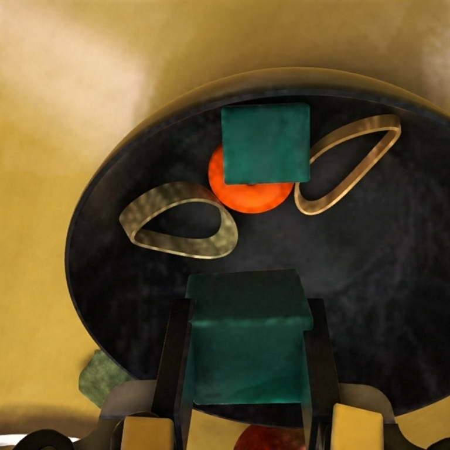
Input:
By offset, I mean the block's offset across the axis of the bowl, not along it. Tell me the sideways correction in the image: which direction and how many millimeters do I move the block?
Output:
Right, 15.9 mm
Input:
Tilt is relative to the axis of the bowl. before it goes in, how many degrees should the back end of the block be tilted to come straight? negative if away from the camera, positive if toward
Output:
-13°
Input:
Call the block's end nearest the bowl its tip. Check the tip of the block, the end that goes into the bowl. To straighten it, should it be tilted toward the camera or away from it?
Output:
Toward the camera
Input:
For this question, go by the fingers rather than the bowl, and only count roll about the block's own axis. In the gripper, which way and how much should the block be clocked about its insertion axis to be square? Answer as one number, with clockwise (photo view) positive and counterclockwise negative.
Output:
5°
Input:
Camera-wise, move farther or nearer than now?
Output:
Farther
